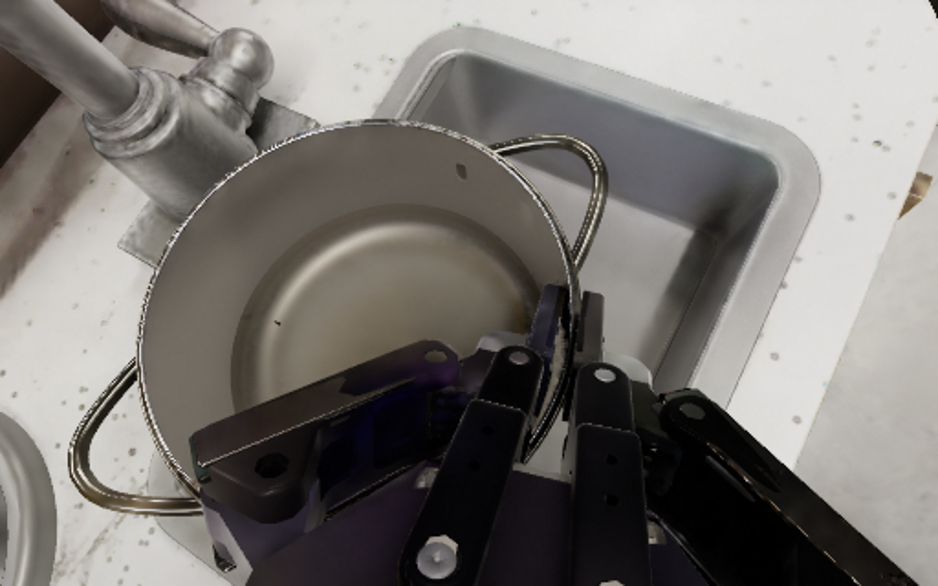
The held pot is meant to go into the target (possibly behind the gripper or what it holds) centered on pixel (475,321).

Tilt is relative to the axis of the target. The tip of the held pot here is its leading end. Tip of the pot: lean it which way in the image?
Right
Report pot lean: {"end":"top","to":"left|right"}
{"end":"top","to":"right"}
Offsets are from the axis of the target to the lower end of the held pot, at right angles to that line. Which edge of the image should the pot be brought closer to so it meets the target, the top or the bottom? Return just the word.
top
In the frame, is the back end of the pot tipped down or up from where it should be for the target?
up
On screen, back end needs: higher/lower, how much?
Lower, 2°
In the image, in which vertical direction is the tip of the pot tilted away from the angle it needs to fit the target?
Down
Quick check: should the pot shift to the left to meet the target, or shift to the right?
It should shift to the right.
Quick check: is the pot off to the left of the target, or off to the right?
It's off to the left.
